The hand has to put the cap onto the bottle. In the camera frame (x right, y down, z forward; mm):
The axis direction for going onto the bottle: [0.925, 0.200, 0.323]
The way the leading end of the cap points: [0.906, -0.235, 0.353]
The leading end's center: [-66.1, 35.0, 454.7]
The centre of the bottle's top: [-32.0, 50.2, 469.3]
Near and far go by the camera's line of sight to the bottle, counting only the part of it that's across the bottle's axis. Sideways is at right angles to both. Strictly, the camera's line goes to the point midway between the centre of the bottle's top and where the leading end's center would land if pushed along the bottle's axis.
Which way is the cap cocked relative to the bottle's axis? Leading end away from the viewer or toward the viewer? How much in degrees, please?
away, 1.0°
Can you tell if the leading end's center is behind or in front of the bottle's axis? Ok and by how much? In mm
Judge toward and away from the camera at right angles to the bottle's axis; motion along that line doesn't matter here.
in front, 2.9 mm
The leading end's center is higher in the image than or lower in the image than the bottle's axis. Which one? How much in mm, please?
higher, 7.4 mm
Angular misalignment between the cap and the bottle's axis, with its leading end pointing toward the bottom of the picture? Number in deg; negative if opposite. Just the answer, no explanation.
-25.2
